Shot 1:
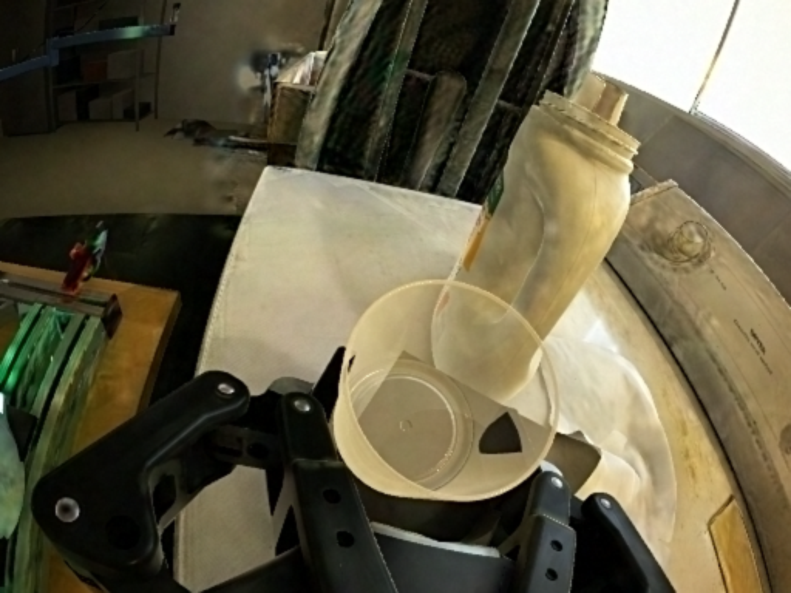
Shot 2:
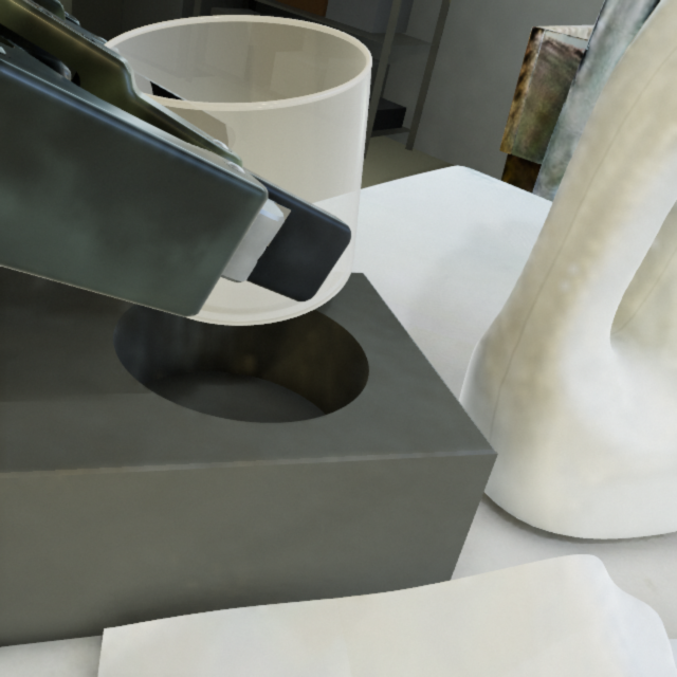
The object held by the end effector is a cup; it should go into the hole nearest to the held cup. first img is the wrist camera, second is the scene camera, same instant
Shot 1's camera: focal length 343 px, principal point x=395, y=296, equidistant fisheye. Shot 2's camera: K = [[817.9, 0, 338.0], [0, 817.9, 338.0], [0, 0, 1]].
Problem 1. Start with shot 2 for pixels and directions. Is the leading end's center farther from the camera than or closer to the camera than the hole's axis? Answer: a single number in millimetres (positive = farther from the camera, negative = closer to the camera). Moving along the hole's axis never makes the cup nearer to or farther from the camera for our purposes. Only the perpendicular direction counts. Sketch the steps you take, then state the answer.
Shot 2: leading end at x=245, y=268, hole at x=244, y=346
Shot 1: leading end at x=404, y=426, hole at x=449, y=473
Let g be the gap along the axis, d the offset away from shot 2's camera, and s the offset to the right in shot 2
s ≈ -3.2 mm
In shot 2 it looks 21.3 mm out along the axis: 0.86 g + 0.51 d = 21.3
In shot 1 it looks -26.9 mm across the axis (down is positive): -0.98 d - 0.18 s = -26.9
Solving: g = 8.1 mm, d = 28.0 mm
=> 28.0
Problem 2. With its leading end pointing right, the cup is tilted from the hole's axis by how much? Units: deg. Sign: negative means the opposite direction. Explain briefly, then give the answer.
Leading end at x=245, y=268
50 mm back along its center line: x=237, y=94
If it were straight, that would be at x=275, y=90
The difference has a component of 36.8 px left
At about 4.09 px/mm, that's 36.8 / 4.09 = 9.0 mm
Its back end leans asin(9.0 / 50) = 10° that way, so its leading end points right
=> 10
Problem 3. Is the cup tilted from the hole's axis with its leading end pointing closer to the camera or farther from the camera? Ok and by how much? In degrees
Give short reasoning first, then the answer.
If it were straight, the cup would be seen about 65° from end-on
It's seen about 58° from end-on
Its back end leans 65 - 58 = 7° closer to the camera, so its leading end points farther from the camera
=> 7 deg farther
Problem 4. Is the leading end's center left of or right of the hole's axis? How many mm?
3.2 mm left
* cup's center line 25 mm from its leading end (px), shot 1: x=423, y=411
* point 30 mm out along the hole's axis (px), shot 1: x=482, y=447
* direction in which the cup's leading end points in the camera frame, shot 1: [-0.25, 0.55, 0.80]
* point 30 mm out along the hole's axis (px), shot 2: x=263, y=239
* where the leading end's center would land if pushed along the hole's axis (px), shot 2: x=241, y=295
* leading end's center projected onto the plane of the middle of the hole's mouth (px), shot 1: x=399, y=434
